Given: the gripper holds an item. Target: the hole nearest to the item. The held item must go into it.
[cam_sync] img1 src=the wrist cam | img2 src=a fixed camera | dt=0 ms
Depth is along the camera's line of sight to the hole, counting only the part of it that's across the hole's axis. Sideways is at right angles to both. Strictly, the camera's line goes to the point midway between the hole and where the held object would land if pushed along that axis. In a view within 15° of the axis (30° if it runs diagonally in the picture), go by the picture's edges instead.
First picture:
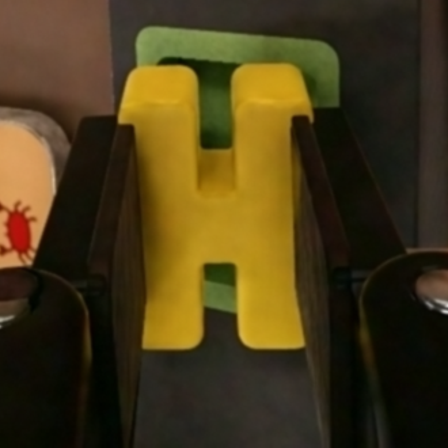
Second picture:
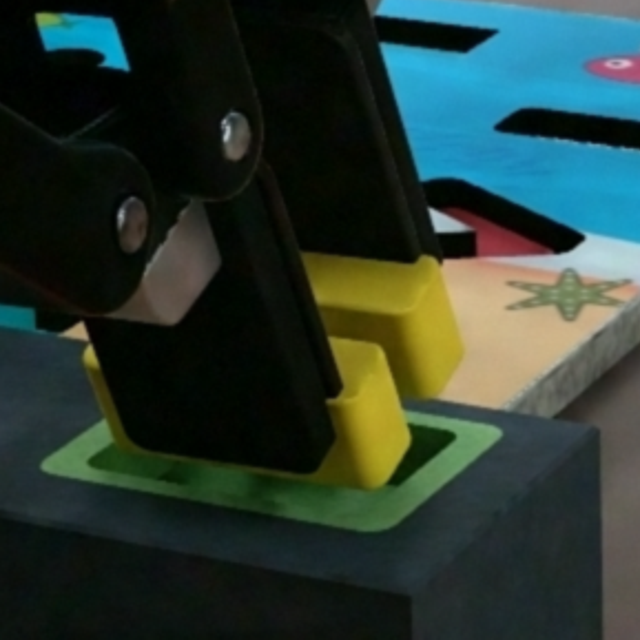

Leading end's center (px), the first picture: [217, 180]
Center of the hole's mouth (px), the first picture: [235, 178]
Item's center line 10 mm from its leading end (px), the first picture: [218, 218]
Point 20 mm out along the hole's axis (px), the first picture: [175, 247]
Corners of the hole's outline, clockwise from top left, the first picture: [154, 55], [316, 71], [318, 304], [164, 272]
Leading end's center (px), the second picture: [290, 398]
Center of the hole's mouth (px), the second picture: [273, 449]
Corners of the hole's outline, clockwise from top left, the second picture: [78, 465], [192, 386], [464, 432], [360, 517]
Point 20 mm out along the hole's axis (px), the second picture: [265, 268]
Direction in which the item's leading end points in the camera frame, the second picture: [0.19, 0.77, 0.61]
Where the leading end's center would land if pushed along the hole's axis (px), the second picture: [293, 451]
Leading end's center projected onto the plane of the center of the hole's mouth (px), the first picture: [233, 162]
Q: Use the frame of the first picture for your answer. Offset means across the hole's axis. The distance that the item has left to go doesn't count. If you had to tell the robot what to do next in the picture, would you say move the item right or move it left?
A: I'd say move it right.
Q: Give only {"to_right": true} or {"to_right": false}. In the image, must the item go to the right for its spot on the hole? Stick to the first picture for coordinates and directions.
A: {"to_right": true}
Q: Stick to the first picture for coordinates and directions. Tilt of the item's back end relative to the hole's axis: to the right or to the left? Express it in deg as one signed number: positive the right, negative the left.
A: 18
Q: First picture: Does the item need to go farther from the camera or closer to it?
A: Farther from the camera, by 1.5 mm.
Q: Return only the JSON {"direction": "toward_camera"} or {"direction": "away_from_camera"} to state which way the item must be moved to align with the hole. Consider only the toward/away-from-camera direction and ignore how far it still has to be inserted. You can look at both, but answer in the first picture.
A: {"direction": "away_from_camera"}
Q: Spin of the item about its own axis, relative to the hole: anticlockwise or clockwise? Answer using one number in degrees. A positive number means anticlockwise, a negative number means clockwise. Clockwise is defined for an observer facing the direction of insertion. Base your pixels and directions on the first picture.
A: -1
